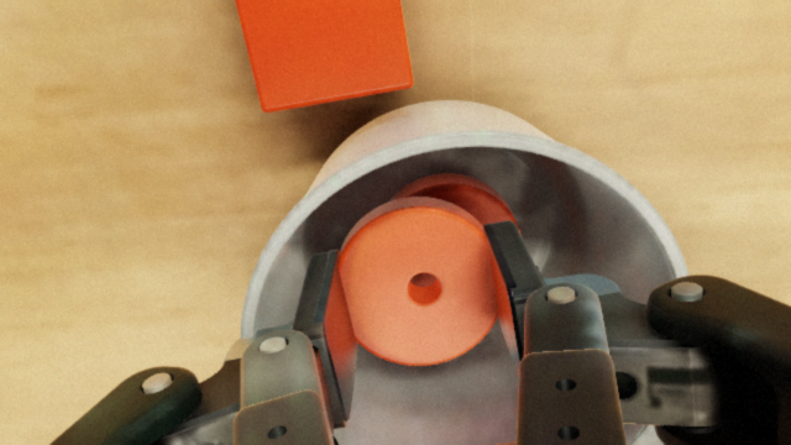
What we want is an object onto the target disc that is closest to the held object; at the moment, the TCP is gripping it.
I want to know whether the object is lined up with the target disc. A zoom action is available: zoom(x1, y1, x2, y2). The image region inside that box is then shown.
zoom(200, 90, 550, 440)
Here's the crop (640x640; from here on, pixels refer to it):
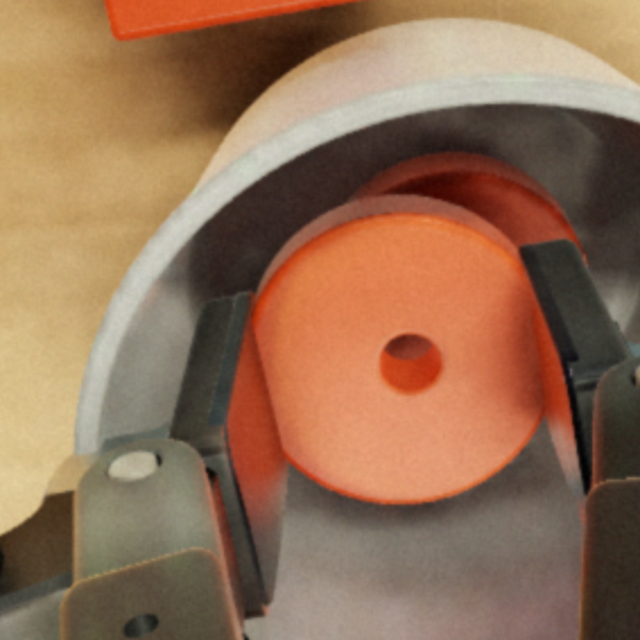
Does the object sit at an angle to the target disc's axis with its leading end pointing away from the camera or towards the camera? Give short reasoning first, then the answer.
If it were straight, the object would be seen about 26° from end-on
It's seen about 21° from end-on
Its rear end leans 26 - 21 = 5° towards the camera, so its leading end points away from the camera
Answer: away
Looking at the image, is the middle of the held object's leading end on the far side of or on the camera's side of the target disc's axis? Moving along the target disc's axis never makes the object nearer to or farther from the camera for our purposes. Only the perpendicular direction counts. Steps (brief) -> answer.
Leading end at [398, 335], target disc at [455, 302]
Gap along the axis ≈ 14.2 mm
Pushed straight on, it lands at [392, 289]
Its miss has a component of 22.3 px towards the camera
Scale that way ≈ 6.62 px/mm
Offset = 22.3 / 6.62 = 3.4 mm
Answer: camera's side
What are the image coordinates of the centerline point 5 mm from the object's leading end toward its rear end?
[399, 350]
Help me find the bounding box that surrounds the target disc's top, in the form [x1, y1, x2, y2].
[317, 174, 591, 420]
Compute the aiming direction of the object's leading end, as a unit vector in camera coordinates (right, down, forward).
[0.00, -0.29, 0.96]
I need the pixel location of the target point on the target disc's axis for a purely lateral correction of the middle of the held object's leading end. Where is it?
[465, 348]
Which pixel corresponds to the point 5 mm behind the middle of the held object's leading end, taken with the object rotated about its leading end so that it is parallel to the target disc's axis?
[400, 353]
